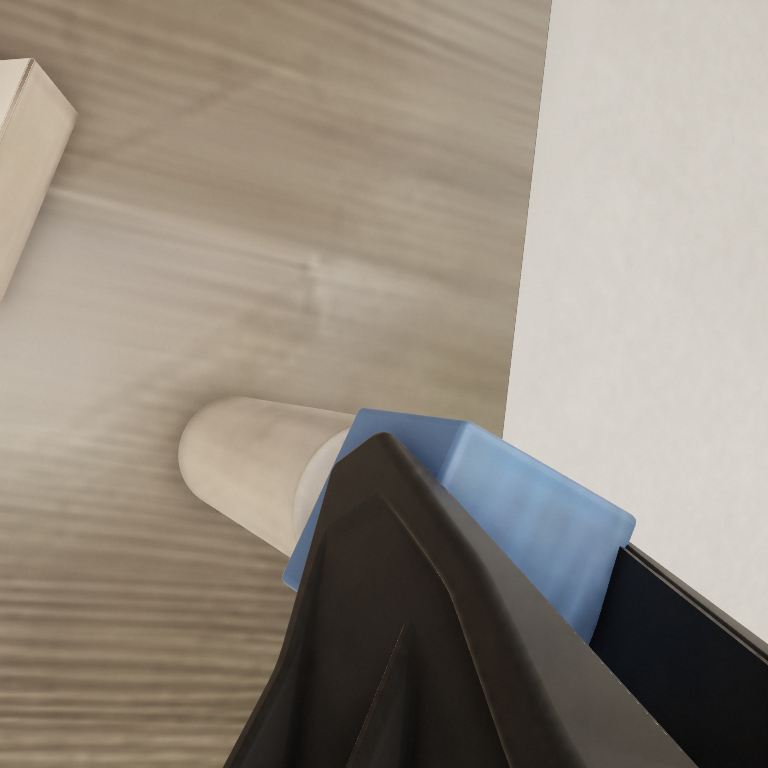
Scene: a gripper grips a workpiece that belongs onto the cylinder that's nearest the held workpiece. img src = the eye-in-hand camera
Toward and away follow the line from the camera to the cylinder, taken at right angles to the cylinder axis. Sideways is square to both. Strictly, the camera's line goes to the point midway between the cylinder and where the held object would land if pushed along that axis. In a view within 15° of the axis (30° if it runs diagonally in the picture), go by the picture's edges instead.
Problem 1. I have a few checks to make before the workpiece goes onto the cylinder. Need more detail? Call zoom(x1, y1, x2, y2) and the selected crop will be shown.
zoom(180, 260, 630, 710)
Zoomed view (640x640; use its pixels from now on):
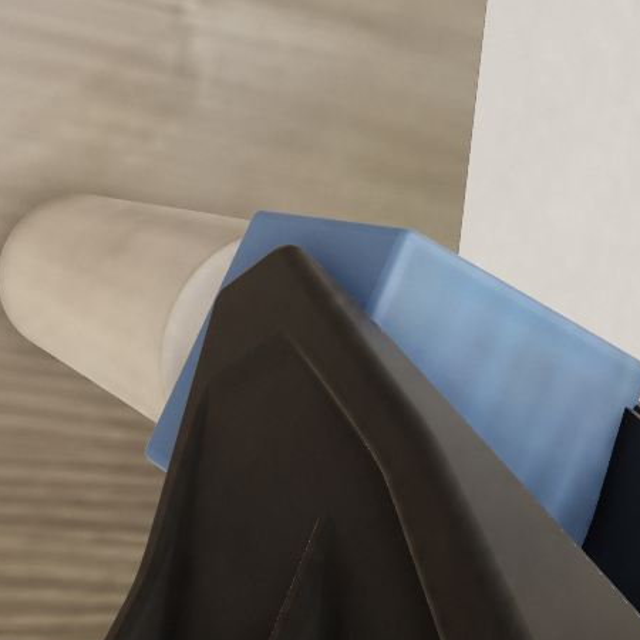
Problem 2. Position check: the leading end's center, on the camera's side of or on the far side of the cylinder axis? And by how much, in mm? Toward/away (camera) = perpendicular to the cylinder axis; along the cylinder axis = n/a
4.0 mm to the camera's side
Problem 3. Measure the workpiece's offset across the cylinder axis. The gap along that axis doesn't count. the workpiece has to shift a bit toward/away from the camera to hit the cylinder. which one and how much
away, 4.0 mm
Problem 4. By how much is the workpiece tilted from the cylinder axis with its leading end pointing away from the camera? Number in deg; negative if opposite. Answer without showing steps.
-1.2
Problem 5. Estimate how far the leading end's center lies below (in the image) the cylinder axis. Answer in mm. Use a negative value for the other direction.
2.0
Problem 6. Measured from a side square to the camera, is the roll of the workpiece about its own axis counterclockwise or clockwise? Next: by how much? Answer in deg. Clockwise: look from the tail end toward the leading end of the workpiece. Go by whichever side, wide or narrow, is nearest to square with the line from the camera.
3.9° clockwise
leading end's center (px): (314, 384)
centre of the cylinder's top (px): (282, 351)
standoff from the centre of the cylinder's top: 17.6 mm
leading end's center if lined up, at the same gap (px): (352, 378)
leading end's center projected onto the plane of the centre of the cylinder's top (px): (247, 356)
